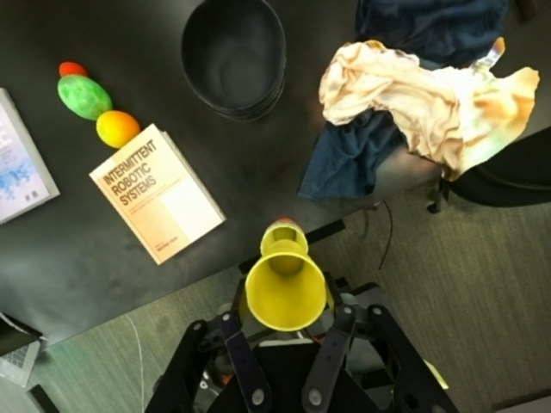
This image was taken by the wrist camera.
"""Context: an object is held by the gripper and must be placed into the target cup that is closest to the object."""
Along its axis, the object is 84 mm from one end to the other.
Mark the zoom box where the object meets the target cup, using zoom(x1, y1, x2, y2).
zoom(240, 210, 360, 330)
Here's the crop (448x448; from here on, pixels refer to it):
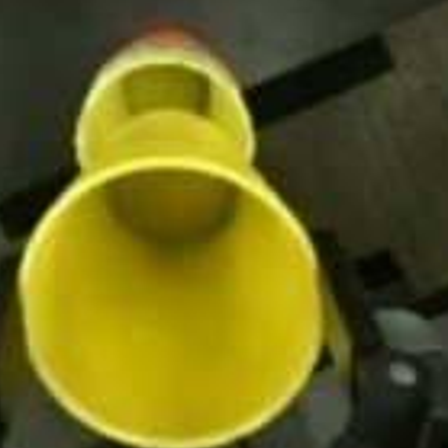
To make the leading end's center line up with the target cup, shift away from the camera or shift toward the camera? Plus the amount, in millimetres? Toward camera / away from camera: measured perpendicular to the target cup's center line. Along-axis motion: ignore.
0.4 mm away
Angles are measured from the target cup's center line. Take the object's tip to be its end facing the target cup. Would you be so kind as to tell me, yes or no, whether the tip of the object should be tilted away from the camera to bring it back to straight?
No
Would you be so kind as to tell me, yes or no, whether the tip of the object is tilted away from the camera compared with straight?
Yes
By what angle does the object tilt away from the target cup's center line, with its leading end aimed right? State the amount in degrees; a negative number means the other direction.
0
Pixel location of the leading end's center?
(169, 178)
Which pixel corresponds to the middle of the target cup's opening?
(164, 143)
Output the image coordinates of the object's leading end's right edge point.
(242, 181)
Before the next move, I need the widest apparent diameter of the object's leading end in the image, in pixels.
144
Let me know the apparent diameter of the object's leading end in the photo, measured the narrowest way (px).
137
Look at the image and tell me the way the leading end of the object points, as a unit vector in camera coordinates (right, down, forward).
[0.06, -0.09, 0.99]
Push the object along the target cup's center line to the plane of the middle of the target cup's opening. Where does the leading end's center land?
(170, 143)
